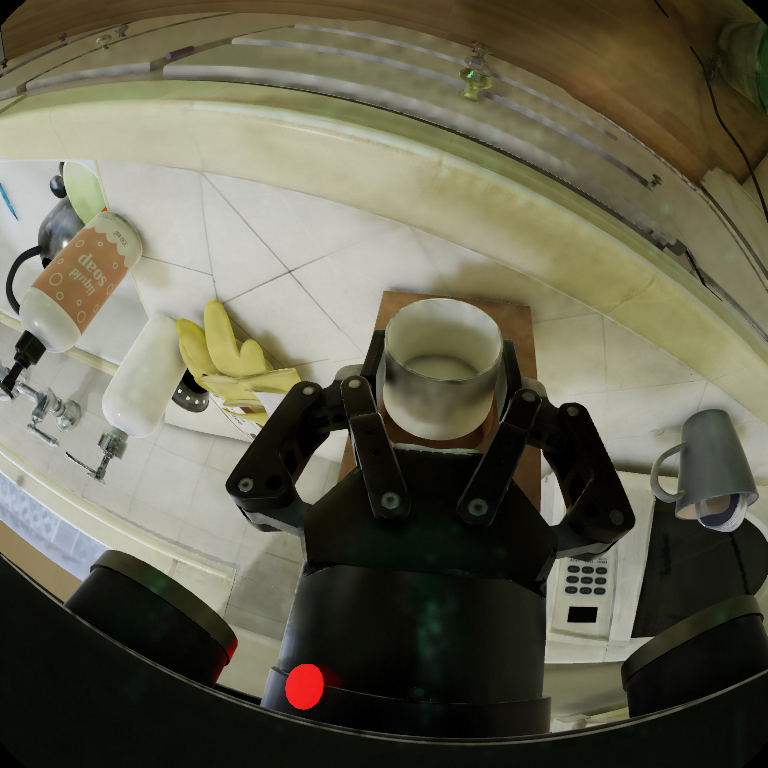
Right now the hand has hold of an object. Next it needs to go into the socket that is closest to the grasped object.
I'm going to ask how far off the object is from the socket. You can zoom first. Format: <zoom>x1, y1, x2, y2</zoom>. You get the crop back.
<zoom>290, 260, 540, 510</zoom>
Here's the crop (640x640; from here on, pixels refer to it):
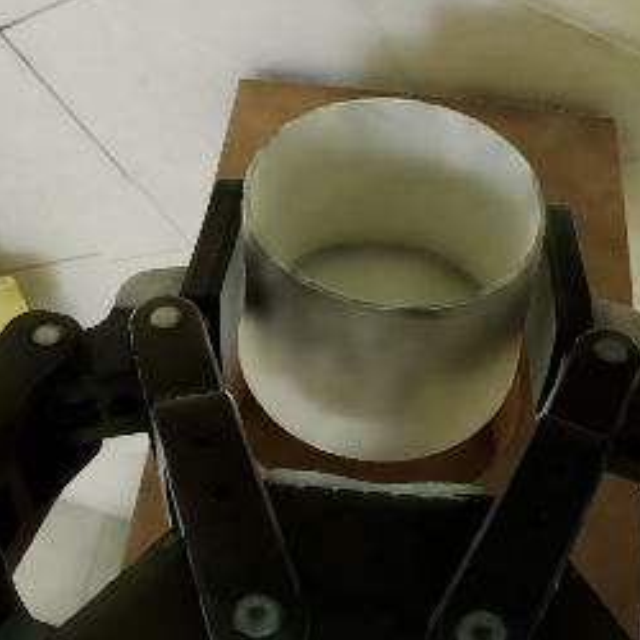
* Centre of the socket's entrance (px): [372, 380]
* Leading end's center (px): [377, 347]
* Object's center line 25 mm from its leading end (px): [383, 285]
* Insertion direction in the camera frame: [0.06, 0.54, 0.84]
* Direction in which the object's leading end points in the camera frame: [0.07, 0.52, 0.85]
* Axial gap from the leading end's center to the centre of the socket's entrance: 4.9 mm
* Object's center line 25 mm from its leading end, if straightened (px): [385, 283]
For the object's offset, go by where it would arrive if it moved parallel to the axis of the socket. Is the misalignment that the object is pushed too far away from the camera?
Yes
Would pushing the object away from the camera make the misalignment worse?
Yes
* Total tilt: 1 deg
